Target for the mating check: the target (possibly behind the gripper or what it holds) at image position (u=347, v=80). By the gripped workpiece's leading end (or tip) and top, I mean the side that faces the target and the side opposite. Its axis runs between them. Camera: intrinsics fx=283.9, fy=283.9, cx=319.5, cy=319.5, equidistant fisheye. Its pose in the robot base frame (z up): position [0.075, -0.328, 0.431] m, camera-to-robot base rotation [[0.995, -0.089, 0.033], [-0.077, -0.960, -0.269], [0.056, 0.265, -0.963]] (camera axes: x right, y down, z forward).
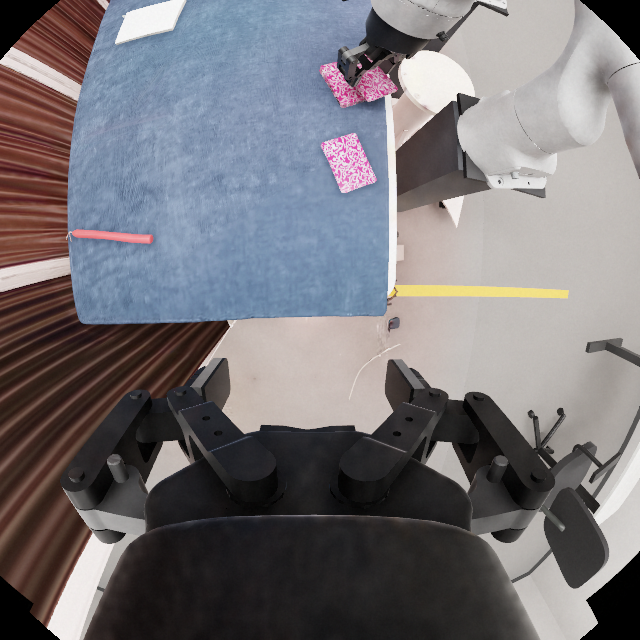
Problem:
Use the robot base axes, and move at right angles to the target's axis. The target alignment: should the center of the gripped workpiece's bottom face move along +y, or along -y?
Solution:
+y

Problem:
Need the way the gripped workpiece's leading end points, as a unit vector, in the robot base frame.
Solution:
[-0.05, -0.03, -1.00]

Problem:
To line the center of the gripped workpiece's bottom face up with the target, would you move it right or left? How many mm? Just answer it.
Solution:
27.4 mm left

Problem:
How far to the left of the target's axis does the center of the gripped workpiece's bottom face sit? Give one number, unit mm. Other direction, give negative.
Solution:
-27.4

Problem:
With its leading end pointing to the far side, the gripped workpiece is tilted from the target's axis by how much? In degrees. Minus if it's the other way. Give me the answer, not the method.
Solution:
-2.5

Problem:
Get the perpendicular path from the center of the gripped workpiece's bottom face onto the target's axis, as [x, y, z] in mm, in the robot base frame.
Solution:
[-26.9, 6.3, 0.0]

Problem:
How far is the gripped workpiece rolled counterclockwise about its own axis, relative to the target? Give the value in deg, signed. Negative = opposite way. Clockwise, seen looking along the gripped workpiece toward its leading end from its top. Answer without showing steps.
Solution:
11.0

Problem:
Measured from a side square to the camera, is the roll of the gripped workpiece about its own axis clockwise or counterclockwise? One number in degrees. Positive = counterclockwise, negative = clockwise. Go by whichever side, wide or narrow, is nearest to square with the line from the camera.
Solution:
-35.3

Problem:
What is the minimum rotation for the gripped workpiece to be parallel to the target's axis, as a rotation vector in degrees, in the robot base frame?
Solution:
[2, -3, 0]

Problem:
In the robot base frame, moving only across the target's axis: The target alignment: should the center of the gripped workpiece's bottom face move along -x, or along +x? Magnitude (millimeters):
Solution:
26.9 mm -x
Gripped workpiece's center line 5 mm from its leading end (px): (367, 75)
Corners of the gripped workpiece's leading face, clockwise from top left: (335, 63), (365, 53), (397, 91), (368, 103)
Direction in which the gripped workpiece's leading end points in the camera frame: [-0.10, -0.23, 0.97]

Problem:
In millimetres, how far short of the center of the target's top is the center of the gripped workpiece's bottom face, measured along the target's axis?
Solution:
Unclear from this far: roughly 6 to 58 mm. A closer look would settle it.
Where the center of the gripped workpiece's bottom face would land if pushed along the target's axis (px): (363, 83)
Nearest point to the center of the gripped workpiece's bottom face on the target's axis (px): (349, 73)
